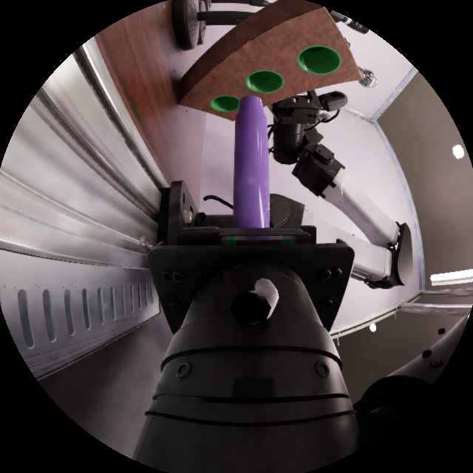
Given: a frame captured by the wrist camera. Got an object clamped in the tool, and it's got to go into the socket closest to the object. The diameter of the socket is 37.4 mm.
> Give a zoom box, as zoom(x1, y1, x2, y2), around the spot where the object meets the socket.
zoom(160, 20, 360, 220)
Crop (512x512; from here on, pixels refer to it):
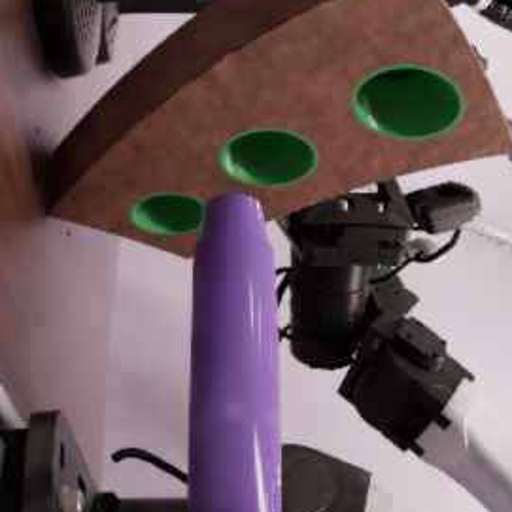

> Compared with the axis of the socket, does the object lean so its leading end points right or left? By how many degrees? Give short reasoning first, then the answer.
Leading end at (232, 208)
50 mm back along its center line: (234, 310)
If it were straight, that would be at (236, 311)
The difference has a component of 1.9 px left
At about 2.66 px/mm, that's 1.9 / 2.66 = 0.7 mm
Its back end leans asin(0.7 / 50) = 1° that way, so its leading end points right
Answer: right, 1°

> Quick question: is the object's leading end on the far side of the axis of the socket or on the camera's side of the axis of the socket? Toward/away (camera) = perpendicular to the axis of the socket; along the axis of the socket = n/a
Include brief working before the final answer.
Leading end at (232, 208), socket at (268, 159)
Gap along the axis ≈ 21.4 mm
Pushed straight in, it lands at (230, 171)
Its miss has a component of 11.1 px away from the camera
Scale that way ≈ 1.39 px/mm
Offset = 11.1 / 1.39 = 8.0 mm
Answer: far side

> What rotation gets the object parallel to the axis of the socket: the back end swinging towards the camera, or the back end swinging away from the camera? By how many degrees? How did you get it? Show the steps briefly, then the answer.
Leading end at (232, 208)
50 mm back along its center line: (234, 310)
If it were straight, that would be at (236, 311)
The difference has a component of 1.1 px towards the camera
At about 0.96 px/mm, that's 1.1 / 0.96 = 1.1 mm
Its back end leans asin(1.1 / 50) = 1° that way, so its leading end points away from the camera
Answer: away, 1°

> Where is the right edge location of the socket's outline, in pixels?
(314, 160)

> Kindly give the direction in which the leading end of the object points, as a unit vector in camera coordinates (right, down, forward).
[0.01, -0.99, -0.16]

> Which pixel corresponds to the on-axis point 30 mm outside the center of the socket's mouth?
(274, 212)
